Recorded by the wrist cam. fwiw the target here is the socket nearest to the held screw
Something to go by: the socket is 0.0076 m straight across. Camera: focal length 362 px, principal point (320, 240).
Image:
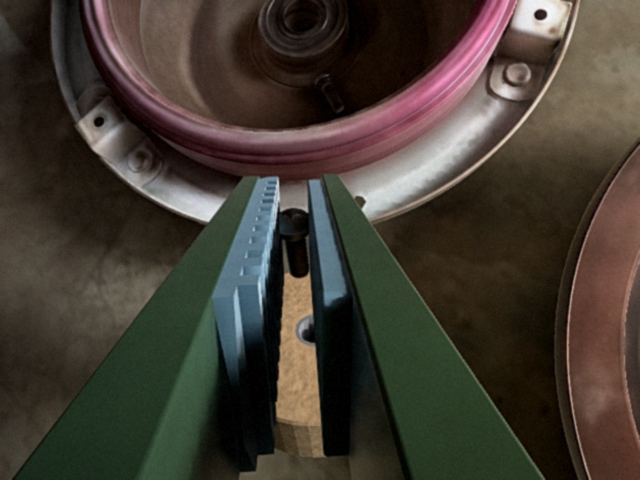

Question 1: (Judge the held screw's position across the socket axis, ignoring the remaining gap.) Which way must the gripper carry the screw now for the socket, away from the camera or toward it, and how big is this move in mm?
Toward the camera, 8.0 mm.
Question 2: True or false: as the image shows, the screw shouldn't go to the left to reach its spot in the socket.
True
